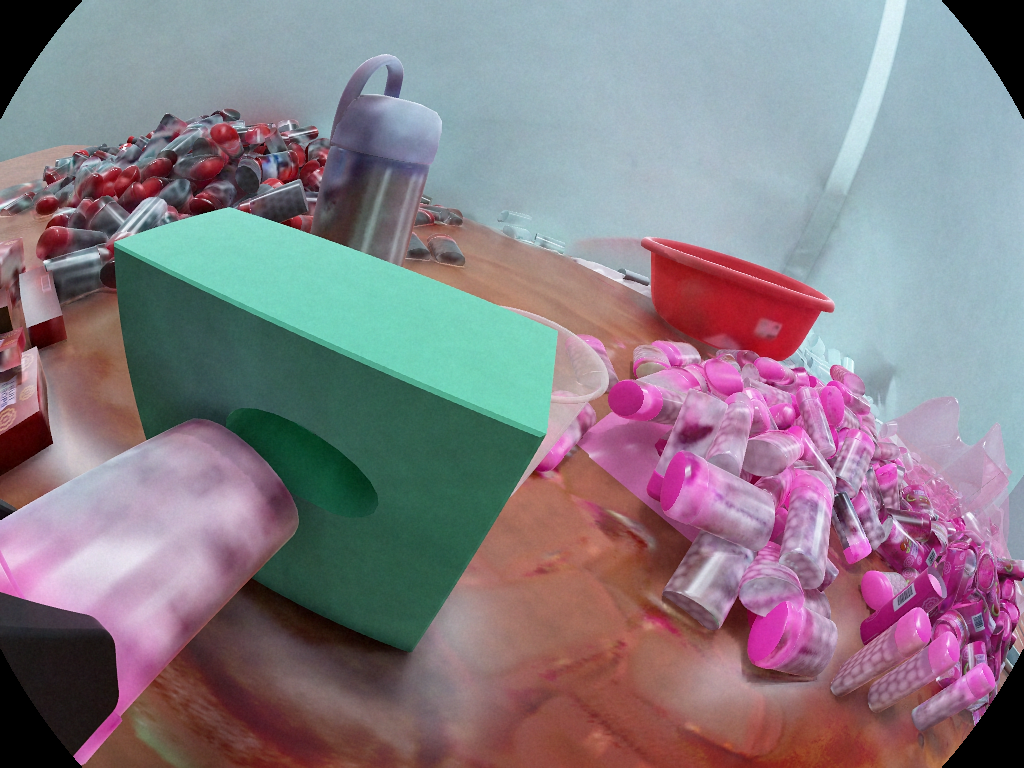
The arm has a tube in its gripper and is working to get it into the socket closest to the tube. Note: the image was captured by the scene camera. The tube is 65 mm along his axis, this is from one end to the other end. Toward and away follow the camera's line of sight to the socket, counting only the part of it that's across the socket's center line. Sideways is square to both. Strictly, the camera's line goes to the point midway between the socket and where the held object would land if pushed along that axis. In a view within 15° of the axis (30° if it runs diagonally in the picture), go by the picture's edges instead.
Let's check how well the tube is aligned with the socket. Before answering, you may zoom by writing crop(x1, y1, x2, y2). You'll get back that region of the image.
crop(40, 250, 540, 750)
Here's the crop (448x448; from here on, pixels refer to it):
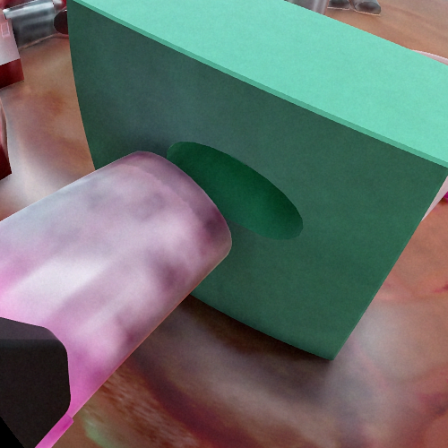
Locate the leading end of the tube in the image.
(175, 198)
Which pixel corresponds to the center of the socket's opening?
(228, 190)
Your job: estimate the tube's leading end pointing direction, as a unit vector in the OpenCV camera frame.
[0.17, -0.28, 0.94]
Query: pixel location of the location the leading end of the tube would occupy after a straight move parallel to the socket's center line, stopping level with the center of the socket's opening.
(187, 185)
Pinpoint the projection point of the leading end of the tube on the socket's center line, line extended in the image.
(216, 205)
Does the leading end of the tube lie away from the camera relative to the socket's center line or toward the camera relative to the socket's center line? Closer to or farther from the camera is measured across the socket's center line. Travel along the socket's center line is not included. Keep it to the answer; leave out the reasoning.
away
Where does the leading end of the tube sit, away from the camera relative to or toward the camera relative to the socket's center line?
away
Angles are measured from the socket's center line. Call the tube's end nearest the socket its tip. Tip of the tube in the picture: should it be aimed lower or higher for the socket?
higher
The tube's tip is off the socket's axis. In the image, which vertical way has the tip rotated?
Down
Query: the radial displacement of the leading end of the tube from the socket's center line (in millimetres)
13.5 mm
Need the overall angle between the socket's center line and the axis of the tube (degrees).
13 degrees
